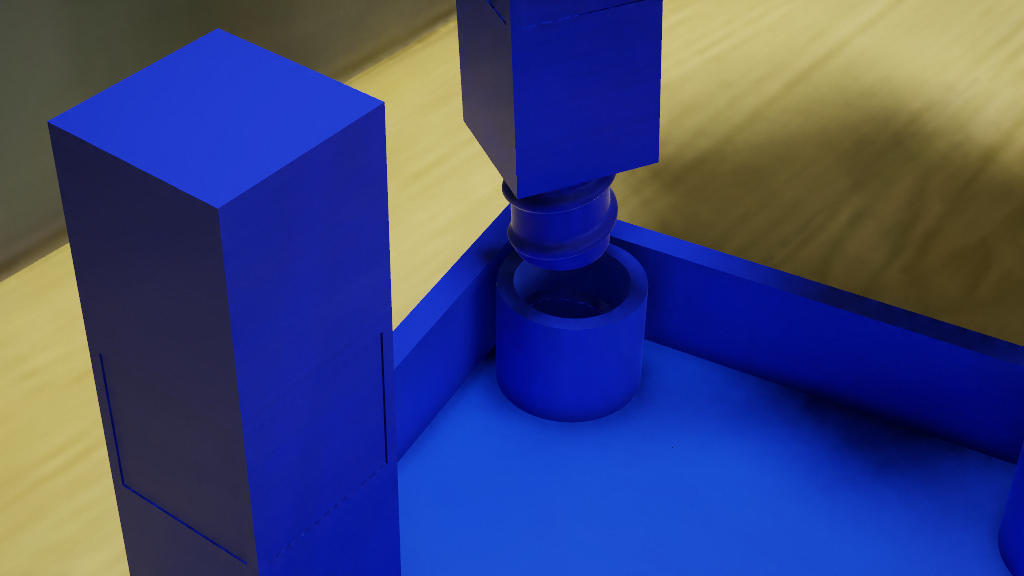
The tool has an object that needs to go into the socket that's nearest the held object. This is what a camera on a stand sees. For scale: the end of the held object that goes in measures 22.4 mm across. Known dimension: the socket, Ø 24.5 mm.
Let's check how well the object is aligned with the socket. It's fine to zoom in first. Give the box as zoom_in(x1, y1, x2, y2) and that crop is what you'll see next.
zoom_in(330, 0, 840, 510)
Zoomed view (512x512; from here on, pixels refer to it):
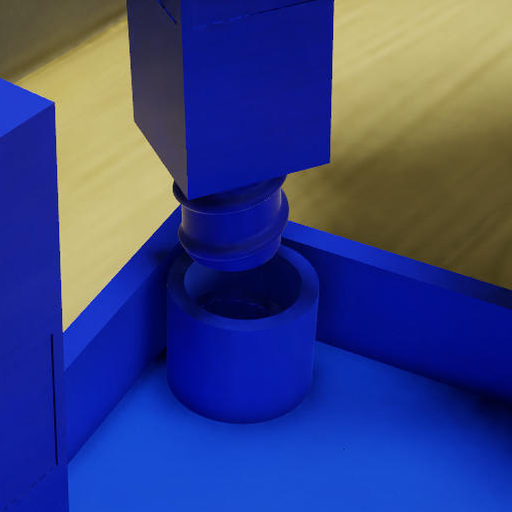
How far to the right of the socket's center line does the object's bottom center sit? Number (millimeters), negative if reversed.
-2.9
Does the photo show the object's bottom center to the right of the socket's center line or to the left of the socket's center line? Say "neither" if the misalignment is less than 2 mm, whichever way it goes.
left
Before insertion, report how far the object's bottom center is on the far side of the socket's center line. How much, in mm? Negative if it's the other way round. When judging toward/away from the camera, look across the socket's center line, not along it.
2.6
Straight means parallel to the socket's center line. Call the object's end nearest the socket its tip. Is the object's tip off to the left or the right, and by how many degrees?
The right, 3°
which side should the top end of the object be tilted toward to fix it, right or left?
right
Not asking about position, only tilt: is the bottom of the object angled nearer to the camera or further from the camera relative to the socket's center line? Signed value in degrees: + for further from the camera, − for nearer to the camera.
1
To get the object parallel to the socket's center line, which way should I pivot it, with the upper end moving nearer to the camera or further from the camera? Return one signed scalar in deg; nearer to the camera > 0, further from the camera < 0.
-1
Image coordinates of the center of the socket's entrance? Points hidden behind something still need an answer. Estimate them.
[243, 282]
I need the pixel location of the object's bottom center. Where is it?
[231, 242]
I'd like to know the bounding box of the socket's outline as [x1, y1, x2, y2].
[184, 247, 302, 319]
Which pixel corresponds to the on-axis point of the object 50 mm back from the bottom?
[226, 30]
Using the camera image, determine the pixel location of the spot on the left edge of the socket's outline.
[183, 279]
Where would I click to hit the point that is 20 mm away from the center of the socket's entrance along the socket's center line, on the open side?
[247, 203]
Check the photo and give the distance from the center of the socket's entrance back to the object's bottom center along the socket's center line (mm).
8.3 mm
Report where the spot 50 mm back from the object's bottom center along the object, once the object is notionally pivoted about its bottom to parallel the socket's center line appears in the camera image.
[239, 28]
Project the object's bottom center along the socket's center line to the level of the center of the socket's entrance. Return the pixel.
[229, 273]
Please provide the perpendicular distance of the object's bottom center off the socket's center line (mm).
3.9 mm
